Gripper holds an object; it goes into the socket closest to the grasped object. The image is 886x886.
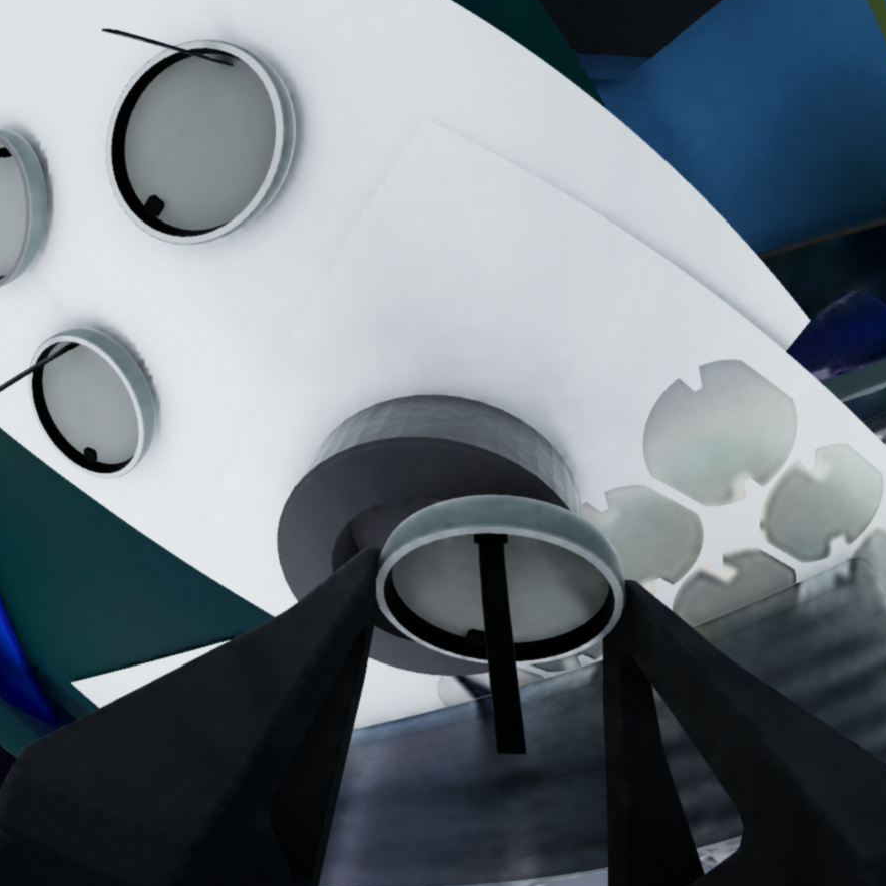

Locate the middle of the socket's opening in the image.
(428, 580)
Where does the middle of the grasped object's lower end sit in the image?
(501, 570)
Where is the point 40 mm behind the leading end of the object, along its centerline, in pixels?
(483, 766)
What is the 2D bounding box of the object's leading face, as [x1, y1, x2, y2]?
[388, 489, 617, 629]
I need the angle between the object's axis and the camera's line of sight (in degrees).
54°
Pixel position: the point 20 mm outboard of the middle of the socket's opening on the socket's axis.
(415, 641)
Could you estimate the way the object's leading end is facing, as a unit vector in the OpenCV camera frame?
[0.11, -0.71, 0.70]
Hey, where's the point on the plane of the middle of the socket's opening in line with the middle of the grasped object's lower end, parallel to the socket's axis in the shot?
(504, 518)
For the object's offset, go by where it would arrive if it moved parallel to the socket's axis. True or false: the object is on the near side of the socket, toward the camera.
True
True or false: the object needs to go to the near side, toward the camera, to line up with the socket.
False
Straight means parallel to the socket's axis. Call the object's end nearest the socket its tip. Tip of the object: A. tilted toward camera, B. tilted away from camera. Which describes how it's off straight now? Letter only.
A
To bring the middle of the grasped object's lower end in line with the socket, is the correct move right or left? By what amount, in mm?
left, 16 mm
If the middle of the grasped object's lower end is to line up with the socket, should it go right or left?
left
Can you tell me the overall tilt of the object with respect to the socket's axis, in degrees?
11°
